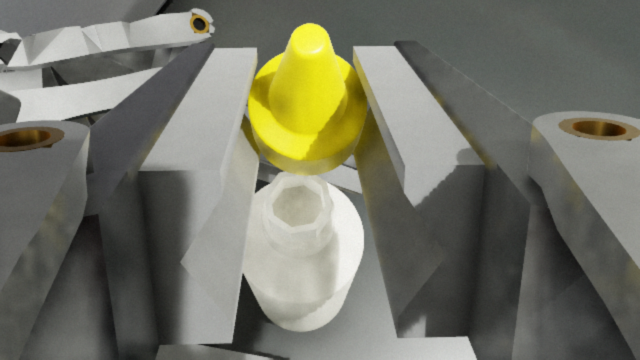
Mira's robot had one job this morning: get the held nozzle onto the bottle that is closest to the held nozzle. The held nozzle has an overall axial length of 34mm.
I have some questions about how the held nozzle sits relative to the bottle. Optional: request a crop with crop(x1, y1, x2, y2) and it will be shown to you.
crop(160, 0, 470, 310)
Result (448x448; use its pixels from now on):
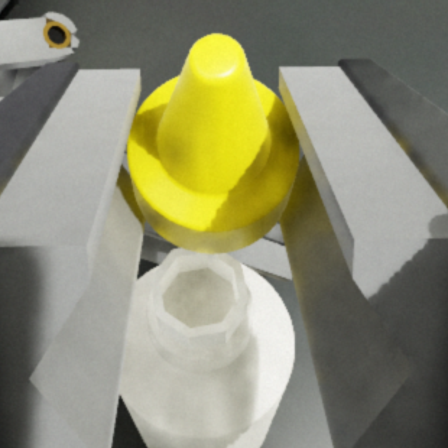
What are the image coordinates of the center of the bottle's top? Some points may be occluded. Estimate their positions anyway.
[199, 289]
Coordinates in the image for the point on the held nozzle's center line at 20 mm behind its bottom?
[214, 116]
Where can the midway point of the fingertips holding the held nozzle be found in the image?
[210, 146]
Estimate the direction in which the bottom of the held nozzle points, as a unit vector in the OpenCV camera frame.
[-0.03, 0.25, 0.97]
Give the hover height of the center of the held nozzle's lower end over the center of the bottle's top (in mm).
29.7
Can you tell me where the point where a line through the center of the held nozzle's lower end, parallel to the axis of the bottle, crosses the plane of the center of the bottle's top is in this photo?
[211, 252]
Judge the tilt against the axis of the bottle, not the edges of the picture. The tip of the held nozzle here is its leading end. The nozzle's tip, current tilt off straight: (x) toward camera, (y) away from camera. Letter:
y
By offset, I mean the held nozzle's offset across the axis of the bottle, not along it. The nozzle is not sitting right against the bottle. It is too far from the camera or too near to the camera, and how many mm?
Too far from the camera, by 5.9 mm.
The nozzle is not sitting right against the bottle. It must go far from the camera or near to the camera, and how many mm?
Near to the camera, by 5.9 mm.
